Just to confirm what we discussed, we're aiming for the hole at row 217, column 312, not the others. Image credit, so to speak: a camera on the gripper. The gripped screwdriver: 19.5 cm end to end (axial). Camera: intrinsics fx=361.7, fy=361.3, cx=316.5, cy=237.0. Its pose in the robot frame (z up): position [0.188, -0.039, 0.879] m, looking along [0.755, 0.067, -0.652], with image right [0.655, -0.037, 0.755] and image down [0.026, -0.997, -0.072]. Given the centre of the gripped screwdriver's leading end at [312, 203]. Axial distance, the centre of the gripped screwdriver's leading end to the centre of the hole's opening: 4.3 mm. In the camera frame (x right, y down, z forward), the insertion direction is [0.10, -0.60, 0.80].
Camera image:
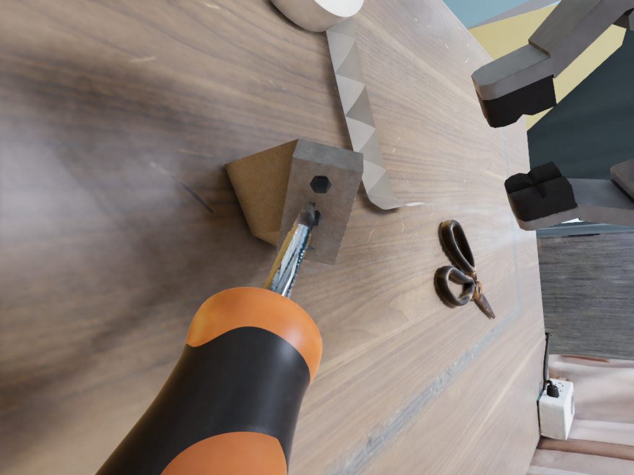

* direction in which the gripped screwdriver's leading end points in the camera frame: [0.17, -0.53, 0.83]
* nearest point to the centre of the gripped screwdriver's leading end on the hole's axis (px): [311, 223]
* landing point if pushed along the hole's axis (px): [313, 198]
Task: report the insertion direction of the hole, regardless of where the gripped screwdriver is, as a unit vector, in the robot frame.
[0.65, 0.64, -0.41]
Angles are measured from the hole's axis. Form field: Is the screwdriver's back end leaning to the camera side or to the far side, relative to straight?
The back end leans 3.4° to the camera side.
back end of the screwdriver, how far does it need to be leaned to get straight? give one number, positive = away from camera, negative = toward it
+3.4°
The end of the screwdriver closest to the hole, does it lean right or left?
It leans right.
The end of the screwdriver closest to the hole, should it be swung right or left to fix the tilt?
It should be swung left.
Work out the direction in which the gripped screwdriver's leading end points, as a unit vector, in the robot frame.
[0.72, 0.58, -0.38]
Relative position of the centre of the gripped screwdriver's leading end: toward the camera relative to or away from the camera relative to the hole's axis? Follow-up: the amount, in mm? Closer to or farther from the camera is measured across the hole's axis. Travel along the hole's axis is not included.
toward, 10.1 mm
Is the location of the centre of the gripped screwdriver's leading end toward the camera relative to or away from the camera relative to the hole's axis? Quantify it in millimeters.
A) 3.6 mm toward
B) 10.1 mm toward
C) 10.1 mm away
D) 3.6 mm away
B
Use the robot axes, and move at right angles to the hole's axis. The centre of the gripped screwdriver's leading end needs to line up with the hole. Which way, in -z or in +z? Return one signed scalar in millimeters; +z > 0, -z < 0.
-4.7
